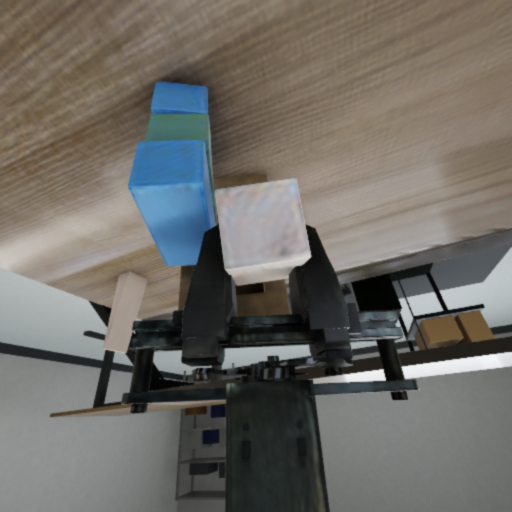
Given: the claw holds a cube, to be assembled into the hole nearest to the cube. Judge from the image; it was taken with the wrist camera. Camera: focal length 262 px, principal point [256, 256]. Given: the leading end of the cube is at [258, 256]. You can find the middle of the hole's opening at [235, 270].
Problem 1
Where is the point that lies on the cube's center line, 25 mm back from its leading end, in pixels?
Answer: [258, 246]

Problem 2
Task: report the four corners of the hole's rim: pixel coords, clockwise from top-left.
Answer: [208, 251], [259, 246], [265, 292], [208, 298]

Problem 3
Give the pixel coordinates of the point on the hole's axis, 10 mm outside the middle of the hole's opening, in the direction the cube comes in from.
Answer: [233, 262]

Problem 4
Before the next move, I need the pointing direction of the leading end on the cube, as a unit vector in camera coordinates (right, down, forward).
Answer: [0.02, 0.19, 0.98]

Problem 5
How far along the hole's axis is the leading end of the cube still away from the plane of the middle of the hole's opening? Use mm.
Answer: 19 mm

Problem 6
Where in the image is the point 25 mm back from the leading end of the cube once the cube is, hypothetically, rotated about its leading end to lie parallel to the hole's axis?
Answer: [256, 229]

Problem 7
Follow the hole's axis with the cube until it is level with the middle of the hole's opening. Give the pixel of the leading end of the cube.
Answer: [259, 272]

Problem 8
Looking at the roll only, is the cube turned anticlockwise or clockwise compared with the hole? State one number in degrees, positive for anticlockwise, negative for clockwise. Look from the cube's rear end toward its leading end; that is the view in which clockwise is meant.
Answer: 2.4

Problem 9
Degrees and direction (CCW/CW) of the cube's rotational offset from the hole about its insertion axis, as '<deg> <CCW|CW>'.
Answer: 2.4 CCW

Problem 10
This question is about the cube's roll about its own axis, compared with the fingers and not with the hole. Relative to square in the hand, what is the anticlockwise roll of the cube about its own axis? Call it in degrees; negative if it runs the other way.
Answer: 6.1

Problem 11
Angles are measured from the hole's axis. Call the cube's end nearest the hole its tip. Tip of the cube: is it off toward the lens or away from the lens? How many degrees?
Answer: Away from the lens, 20.9°

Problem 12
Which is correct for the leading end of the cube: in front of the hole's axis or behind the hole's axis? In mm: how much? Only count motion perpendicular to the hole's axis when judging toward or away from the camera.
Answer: in front, 4 mm

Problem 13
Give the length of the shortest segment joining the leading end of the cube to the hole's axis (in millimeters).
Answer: 15 mm
